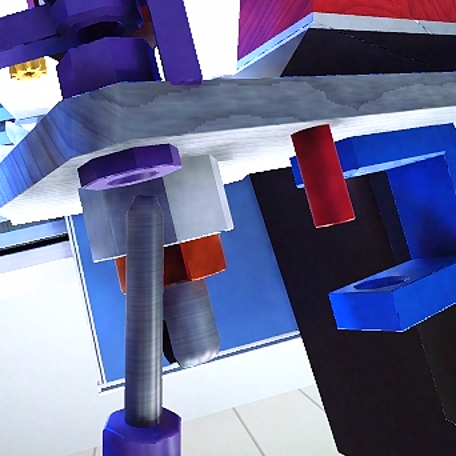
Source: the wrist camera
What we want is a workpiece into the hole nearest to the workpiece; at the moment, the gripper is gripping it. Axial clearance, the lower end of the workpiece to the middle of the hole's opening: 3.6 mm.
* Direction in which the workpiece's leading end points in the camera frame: [0.01, -1.00, 0.04]
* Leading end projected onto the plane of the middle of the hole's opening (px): (141, 176)
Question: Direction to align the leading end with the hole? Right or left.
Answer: Left
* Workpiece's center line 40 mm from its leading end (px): (143, 411)
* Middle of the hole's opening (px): (133, 178)
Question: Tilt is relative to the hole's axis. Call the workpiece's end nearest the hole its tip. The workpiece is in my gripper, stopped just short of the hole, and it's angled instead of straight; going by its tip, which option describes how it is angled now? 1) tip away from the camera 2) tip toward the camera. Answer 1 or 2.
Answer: 2
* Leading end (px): (145, 195)
